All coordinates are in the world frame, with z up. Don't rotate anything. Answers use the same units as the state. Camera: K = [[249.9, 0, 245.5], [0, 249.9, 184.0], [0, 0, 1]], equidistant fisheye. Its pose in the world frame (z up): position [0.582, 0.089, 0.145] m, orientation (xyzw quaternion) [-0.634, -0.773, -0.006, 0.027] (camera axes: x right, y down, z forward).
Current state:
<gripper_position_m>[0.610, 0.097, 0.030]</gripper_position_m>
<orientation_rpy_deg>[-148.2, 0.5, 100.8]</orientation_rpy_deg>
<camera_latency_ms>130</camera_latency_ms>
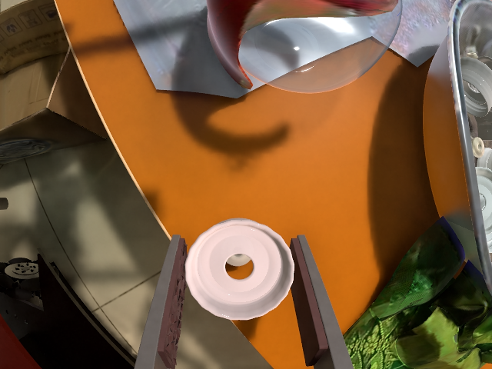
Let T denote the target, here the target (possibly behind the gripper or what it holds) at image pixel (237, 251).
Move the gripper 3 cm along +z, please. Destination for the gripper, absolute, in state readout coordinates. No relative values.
[0.610, 0.097, 0.060]

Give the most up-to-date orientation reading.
[-148.2, 0.5, 100.8]

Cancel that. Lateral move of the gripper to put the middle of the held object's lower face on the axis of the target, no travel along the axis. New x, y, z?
[0.607, 0.096, 0.030]
